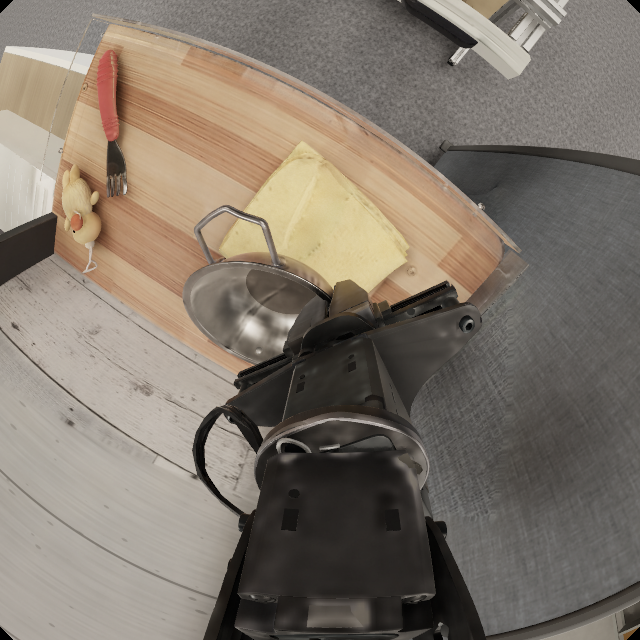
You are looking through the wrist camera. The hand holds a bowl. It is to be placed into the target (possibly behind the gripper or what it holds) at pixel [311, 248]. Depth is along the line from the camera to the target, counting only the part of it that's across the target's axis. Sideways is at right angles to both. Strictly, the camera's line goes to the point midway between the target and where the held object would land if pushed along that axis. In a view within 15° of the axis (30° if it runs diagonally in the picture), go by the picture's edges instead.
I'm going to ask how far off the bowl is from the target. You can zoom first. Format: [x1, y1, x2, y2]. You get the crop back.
[160, 100, 440, 380]
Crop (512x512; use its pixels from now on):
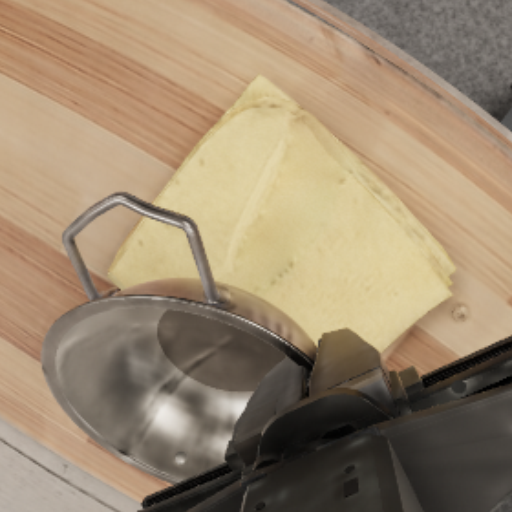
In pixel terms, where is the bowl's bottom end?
(220, 345)
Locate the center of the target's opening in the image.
(277, 270)
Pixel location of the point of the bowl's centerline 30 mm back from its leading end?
(192, 417)
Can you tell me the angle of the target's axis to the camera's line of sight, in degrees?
20°
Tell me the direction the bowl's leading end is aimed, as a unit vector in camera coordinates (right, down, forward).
[0.20, -0.78, 0.59]
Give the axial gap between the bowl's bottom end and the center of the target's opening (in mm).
46 mm
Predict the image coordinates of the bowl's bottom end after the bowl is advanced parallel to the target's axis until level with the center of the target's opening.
(246, 297)
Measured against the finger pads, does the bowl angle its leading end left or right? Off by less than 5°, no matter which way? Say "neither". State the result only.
Right
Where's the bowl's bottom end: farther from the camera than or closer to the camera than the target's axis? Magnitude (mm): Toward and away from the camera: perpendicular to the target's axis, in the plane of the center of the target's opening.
Farther, 16 mm
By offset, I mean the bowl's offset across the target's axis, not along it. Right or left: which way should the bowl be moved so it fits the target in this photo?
right
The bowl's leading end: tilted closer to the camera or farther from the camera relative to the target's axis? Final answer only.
Closer
